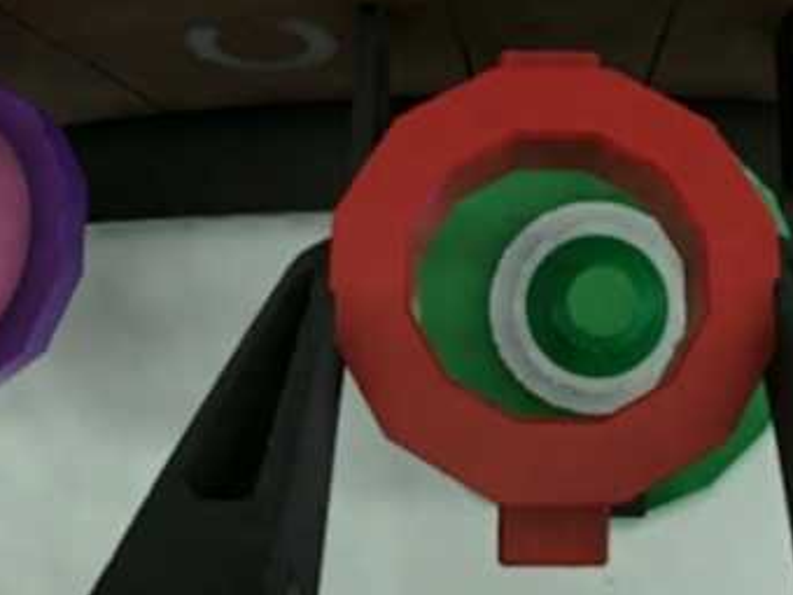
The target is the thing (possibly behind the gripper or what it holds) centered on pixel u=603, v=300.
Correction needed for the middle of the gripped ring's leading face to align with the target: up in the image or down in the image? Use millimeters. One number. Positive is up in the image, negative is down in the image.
+1.9

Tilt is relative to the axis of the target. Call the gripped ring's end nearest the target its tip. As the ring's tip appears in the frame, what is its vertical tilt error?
Tip tilted down

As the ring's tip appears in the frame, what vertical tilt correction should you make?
Tip tilted up

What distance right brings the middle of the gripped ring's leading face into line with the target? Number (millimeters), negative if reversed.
+10.4

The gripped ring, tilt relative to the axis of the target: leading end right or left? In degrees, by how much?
3.1° left

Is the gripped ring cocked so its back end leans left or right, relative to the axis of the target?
Right

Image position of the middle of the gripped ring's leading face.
(552, 295)

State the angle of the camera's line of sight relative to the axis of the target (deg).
5.3

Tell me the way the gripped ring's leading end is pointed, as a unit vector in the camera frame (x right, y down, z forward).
[0.04, 0.13, 0.99]

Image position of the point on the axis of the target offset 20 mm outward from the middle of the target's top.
(610, 293)

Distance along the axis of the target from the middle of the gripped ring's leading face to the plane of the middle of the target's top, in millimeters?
Unclear when looking along the axis: about 31 to 49 mm. A side view would help.

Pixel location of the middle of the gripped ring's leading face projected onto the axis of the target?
(621, 282)

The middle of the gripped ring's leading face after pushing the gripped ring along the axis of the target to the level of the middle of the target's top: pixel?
(551, 310)
